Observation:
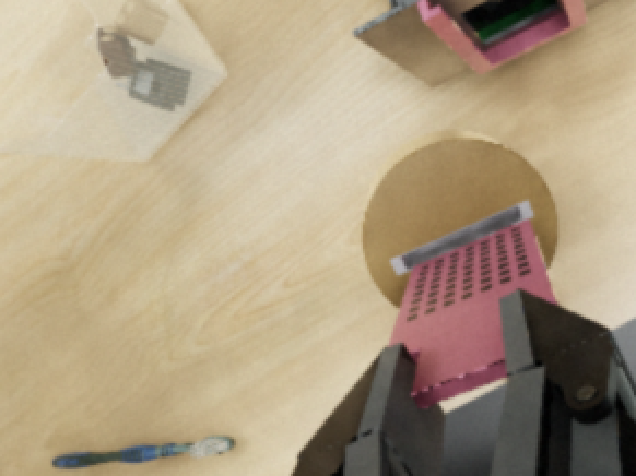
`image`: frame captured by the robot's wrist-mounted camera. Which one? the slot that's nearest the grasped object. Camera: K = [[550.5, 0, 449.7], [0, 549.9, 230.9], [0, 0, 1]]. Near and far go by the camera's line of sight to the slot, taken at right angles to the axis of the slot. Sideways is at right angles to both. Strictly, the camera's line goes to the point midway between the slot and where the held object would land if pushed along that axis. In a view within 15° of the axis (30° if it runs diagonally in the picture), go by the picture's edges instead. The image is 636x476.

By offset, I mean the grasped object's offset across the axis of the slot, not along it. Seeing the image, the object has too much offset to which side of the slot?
The right
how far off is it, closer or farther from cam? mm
farther, 3.0 mm
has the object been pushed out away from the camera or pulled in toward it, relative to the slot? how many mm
pushed out away from the camera, 3.0 mm
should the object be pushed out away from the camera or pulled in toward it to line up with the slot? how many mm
pulled in toward the camera, 3.0 mm
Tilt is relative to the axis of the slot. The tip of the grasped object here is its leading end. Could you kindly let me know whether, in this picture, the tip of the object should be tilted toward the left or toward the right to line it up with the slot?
The tip should be tilted toward the left.
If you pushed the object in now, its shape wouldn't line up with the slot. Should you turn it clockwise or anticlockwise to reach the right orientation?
Turn it clockwise.
